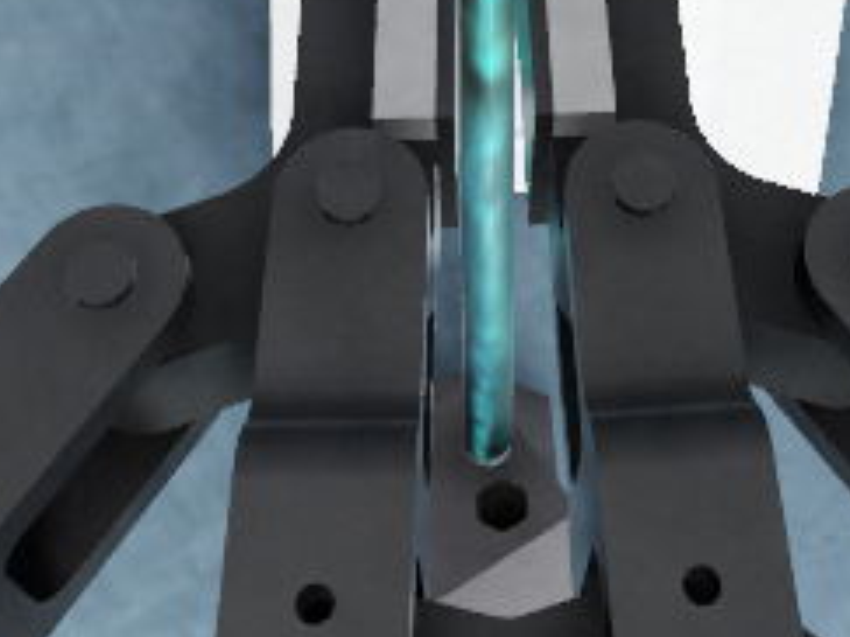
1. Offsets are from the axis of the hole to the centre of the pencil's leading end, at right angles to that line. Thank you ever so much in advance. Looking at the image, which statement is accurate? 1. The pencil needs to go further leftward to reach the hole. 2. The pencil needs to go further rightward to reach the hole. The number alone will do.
2
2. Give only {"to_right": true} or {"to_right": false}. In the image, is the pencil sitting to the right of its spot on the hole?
{"to_right": false}
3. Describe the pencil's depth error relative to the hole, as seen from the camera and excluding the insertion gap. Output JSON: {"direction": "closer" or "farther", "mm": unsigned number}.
{"direction": "farther", "mm": 7}
